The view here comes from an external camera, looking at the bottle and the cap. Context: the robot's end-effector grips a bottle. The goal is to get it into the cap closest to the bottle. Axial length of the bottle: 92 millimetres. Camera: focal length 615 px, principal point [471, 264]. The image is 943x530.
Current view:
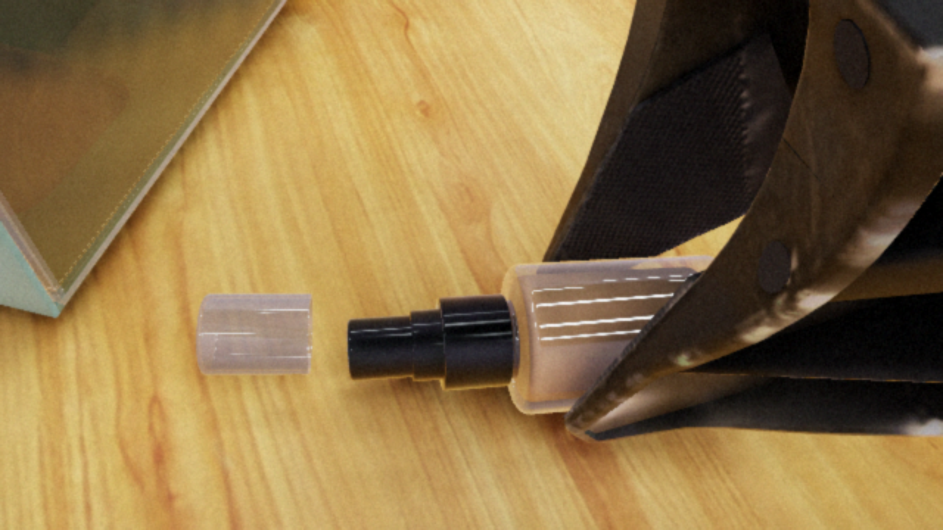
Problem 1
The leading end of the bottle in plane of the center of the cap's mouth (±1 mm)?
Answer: no
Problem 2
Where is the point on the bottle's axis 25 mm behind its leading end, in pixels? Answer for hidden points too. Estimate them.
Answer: [453, 342]
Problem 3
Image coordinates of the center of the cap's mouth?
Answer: [310, 333]
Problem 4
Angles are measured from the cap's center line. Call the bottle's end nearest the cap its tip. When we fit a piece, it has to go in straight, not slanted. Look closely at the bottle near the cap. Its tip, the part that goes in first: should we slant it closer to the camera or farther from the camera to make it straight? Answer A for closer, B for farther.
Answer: A
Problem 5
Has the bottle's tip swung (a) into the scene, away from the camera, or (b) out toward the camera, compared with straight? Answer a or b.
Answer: a
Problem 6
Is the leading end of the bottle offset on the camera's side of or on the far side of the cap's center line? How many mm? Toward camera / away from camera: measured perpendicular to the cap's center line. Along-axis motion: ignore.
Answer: Can't tell exactly from this view: somewhere between 12 mm to the camera's side and 14 mm to the far side. I'd look again from closer, or from another side.
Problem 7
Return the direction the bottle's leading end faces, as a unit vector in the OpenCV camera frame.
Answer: [-0.99, 0.05, -0.15]
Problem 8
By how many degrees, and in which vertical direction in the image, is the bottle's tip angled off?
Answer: 4° down
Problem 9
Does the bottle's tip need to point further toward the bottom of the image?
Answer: No
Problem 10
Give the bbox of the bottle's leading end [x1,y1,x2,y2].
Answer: [346, 318, 350, 381]
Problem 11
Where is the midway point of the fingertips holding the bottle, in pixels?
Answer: [543, 339]
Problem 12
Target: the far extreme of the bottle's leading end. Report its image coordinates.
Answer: [350, 349]
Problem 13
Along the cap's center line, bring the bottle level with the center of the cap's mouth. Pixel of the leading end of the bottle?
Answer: [309, 350]
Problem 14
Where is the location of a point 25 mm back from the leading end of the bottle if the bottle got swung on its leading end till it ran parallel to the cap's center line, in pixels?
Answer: [453, 349]
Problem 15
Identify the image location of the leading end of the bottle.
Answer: [348, 349]
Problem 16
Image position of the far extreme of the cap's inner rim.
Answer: [312, 334]
